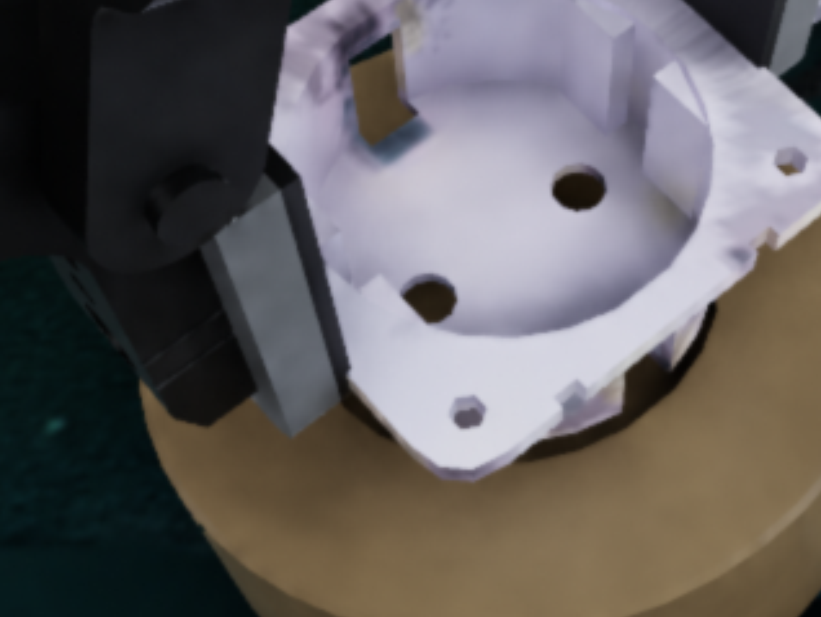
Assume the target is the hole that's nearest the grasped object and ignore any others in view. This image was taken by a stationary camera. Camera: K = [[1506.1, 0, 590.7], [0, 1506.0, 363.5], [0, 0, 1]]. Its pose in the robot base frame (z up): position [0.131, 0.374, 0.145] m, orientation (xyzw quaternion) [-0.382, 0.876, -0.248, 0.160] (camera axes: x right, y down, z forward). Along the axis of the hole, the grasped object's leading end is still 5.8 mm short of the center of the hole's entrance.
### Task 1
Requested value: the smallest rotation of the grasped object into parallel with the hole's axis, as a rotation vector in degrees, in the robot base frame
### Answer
[1, 12, 0]

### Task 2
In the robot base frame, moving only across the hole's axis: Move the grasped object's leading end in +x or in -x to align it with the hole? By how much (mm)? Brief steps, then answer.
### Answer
Move right ≈ -0.1 mm, along [-0.49, -0.87, 0.00]
Move away from the camera ≈ 0.2 mm, along [0.87, -0.49, 0.00]
x: -0.1 × -0.49 + 0.2 × 0.87 = 0.2 mm
Answer: +x, 0.2 mm

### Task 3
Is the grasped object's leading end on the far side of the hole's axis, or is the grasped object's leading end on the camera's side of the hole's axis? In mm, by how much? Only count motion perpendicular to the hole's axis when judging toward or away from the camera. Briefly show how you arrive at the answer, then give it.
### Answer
Leading end at [505, 250], hole at [511, 284]
Gap along the axis ≈ 5.8 mm
Pushed straight in, it lands at [512, 285]
Its miss has a component of 1.7 px towards the camera
Scale that way ≈ 7.77 px/mm
Offset = 1.7 / 7.77 = 0.2 mm
Answer: camera's side, 0.2 mm

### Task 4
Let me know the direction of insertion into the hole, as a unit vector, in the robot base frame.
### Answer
[0.00, 0.00, -1.00]

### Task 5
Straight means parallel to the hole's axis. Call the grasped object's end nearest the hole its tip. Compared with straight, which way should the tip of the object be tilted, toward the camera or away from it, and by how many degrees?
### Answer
Toward the camera, 10°

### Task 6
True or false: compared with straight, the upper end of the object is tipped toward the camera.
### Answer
True

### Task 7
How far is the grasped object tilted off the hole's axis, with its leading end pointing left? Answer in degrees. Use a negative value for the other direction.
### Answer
5

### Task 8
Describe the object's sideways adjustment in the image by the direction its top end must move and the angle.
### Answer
Left, 5°

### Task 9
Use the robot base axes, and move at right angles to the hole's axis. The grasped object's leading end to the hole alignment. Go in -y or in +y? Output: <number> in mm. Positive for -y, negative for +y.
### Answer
0.0
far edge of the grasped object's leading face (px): [470, 78]
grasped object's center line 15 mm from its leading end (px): [502, 168]
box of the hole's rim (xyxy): [306, 129, 719, 463]
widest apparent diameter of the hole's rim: 416 px
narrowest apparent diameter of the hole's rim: 328 px
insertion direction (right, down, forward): [0.09, 0.56, 0.83]
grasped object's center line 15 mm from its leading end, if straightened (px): [482, 147]
